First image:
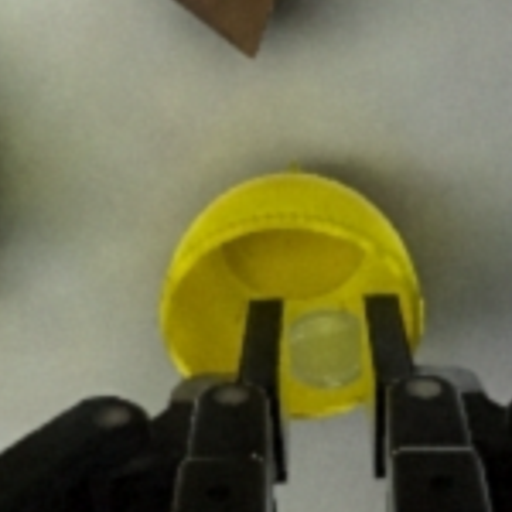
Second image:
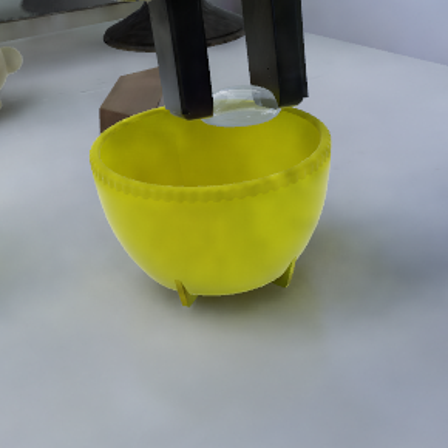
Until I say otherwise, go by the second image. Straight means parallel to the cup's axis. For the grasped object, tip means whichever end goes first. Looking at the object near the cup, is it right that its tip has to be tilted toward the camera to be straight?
No
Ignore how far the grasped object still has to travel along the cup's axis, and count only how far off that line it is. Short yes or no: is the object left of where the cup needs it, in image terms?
No
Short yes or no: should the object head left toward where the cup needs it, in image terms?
Yes
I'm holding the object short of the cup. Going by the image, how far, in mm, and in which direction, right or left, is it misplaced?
7.7 mm, right
